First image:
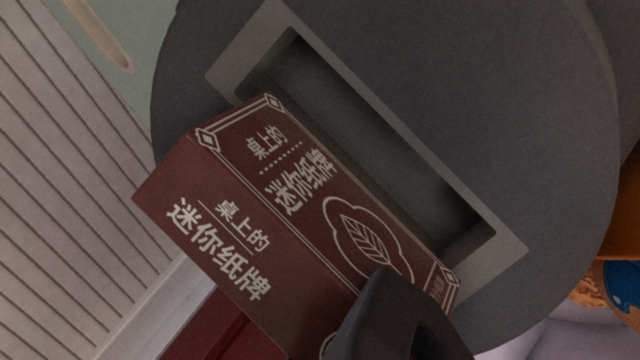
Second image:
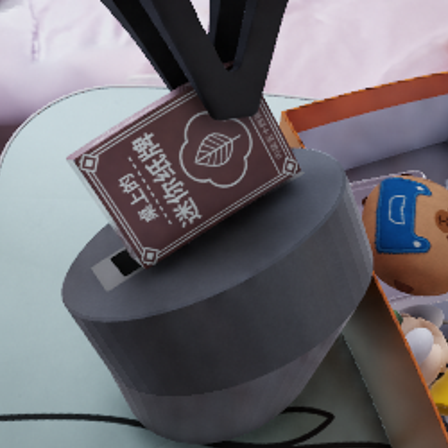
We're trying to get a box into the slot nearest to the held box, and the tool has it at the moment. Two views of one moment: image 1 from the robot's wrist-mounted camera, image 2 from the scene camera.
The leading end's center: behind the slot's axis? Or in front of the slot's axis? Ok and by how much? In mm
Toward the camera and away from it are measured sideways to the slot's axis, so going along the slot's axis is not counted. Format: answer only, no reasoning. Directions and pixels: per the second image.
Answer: 11 mm in front
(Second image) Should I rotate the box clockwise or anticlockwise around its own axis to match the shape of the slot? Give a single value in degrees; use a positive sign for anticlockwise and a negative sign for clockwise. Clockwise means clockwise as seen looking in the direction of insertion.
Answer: -1
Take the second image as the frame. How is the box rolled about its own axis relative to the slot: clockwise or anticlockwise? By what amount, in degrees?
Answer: 1 degree anticlockwise
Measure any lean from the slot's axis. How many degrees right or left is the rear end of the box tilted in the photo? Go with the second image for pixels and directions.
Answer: 3° left.
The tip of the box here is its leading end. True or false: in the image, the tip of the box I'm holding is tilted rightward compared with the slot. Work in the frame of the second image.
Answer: True
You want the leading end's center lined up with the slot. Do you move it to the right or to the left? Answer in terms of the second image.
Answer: left
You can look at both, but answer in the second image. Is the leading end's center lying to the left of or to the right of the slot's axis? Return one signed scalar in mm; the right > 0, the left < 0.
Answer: 7
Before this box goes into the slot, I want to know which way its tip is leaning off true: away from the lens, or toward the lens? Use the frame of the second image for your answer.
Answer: Toward the lens
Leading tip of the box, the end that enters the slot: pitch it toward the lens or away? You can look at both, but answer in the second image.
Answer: Away
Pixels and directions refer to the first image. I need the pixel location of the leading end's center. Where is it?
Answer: (338, 211)
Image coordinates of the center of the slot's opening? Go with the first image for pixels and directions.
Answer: (361, 160)
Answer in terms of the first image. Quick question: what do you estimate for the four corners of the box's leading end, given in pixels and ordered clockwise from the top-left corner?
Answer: (268, 89), (462, 281), (405, 329), (219, 145)
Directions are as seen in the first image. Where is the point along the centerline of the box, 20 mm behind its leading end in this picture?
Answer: (311, 243)
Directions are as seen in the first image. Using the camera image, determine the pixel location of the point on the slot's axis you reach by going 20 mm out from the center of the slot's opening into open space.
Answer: (334, 193)
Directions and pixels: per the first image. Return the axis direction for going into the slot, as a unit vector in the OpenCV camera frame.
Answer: [0.32, -0.35, 0.88]
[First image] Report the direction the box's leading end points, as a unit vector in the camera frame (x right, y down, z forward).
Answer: [0.30, -0.29, 0.91]
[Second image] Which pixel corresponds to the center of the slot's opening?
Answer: (195, 219)
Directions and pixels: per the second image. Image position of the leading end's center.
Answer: (216, 213)
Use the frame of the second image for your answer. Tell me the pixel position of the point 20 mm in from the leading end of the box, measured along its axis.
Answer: (186, 162)
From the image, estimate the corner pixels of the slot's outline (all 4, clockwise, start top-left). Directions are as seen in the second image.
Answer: (109, 258), (256, 171), (284, 181), (124, 277)
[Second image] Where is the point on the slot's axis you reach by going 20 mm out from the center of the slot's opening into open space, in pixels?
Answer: (168, 170)
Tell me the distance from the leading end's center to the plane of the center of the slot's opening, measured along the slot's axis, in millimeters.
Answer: 3
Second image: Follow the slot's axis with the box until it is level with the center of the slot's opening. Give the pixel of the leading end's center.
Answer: (219, 220)
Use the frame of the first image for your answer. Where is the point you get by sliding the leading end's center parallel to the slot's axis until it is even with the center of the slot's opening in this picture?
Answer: (341, 207)
